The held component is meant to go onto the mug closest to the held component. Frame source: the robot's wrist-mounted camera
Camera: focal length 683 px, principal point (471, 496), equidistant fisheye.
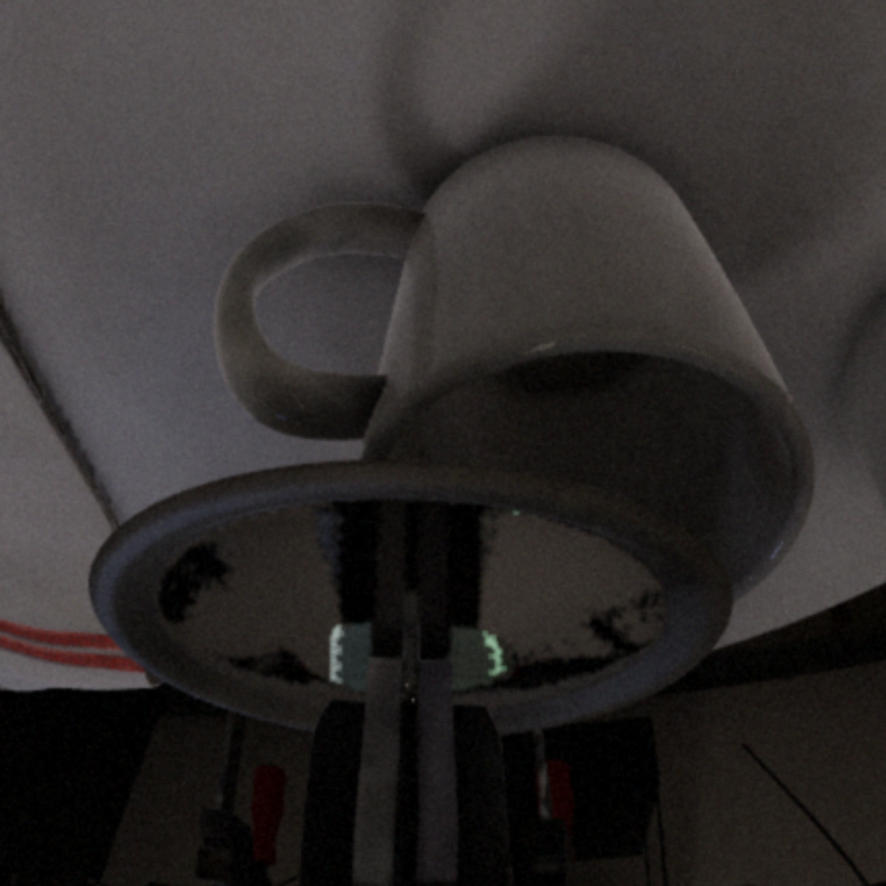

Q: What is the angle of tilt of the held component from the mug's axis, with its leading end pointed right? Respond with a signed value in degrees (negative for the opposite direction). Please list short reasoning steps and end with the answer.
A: Leading end at (409, 640)
10 mm back along its center line: (408, 699)
If it were straight, that would be at (404, 695)
The difference has a component of 2.8 px right
At about 6.53 px/mm, that's 2.8 / 6.53 = 0.4 mm
Its back end leans asin(0.4 / 10) = 2° that way, so its leading end points left
Final answer: -2
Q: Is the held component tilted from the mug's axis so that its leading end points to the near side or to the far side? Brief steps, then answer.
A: If it were straight, the held component would be seen about 58° from end-on
It's seen about 67° from end-on
Its back end leans 67 - 58 = 9° to the far side, so its leading end points to the near side
Final answer: Near side
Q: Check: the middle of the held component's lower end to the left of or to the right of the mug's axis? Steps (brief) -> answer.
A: Leading end at (409, 640), mug at (589, 532)
Gap along the axis ≈ 20.6 mm
Pushed straight on, it lands at (419, 541)
Its miss has a component of 171.3 px left
Scale that way ≈ 5.72 px/mm
Offset = 171.3 / 5.72 = 29.9 mm
Final answer: Left
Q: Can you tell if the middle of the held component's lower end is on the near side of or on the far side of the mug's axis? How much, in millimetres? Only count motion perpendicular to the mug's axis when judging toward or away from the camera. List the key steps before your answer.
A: Leading end at (409, 640), mug at (589, 532)
Gap along the axis ≈ 20.6 mm
Pushed straight on, it lands at (419, 541)
Its miss has a component of 7.7 px to the far side
Scale that way ≈ 3.72 px/mm
Offset = 7.7 / 3.72 = 2.1 mm
Final answer: Far side, 2.1 mm
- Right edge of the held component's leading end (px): (674, 626)
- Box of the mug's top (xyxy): [355, 335, 816, 652]
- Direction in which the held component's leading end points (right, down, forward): [-0.02, -0.82, 0.57]
